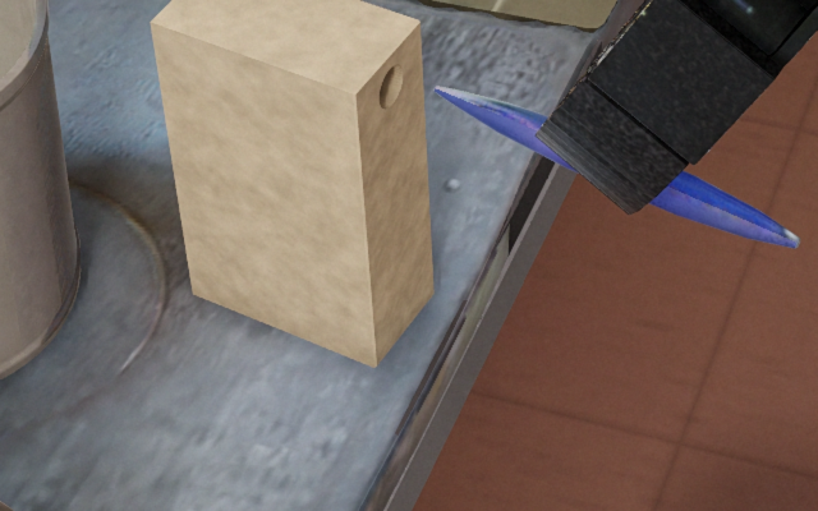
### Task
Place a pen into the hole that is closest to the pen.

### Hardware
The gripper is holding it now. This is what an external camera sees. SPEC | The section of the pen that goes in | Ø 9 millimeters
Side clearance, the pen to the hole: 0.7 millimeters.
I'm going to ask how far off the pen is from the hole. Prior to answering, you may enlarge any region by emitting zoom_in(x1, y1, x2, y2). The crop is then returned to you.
zoom_in(350, 0, 560, 210)
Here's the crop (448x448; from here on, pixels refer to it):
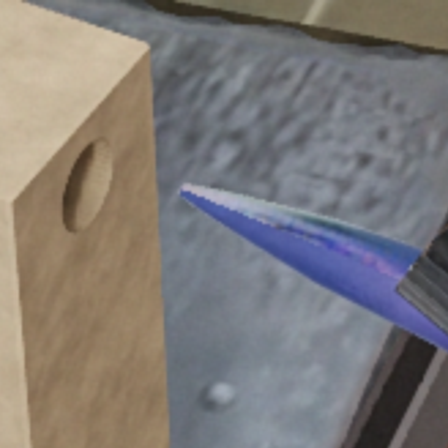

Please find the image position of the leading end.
(181, 189)

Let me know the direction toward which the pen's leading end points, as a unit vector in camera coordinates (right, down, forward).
[-0.88, -0.40, 0.27]

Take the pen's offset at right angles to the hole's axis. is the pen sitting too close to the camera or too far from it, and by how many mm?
too close to the camera, 1 mm

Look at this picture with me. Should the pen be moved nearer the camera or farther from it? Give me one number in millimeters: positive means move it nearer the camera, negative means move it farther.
-1 mm

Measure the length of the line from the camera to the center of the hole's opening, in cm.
50.8 cm

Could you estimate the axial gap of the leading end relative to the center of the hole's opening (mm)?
11

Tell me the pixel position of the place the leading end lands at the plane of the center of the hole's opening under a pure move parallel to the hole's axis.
(92, 158)

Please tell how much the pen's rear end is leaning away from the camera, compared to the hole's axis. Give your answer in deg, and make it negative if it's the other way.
7

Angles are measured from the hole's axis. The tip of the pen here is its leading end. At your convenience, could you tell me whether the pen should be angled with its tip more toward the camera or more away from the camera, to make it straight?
Away

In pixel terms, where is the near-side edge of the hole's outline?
(67, 178)

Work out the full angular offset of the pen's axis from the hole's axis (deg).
8
